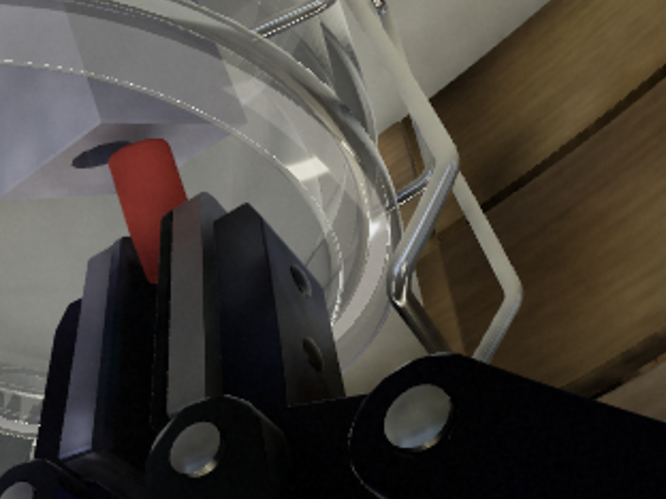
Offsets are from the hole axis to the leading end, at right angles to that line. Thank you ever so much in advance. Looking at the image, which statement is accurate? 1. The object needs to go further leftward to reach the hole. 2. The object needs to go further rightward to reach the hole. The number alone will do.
1

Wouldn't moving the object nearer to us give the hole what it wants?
No

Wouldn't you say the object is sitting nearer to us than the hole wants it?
Yes

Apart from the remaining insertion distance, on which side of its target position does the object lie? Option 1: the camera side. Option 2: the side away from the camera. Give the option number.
1
